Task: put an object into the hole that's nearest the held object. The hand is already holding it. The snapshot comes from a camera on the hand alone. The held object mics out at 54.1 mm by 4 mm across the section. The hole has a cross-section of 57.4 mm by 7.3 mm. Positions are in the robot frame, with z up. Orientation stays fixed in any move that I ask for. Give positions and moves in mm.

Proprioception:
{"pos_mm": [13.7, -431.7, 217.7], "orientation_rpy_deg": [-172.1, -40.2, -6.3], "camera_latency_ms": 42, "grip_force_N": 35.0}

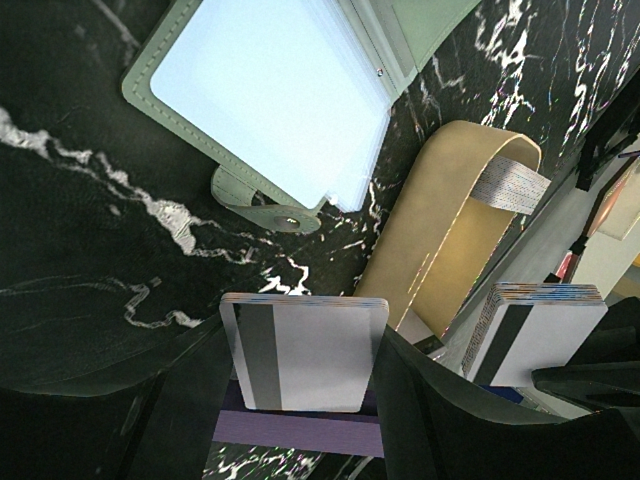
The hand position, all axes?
[13.7, -431.7, 217.7]
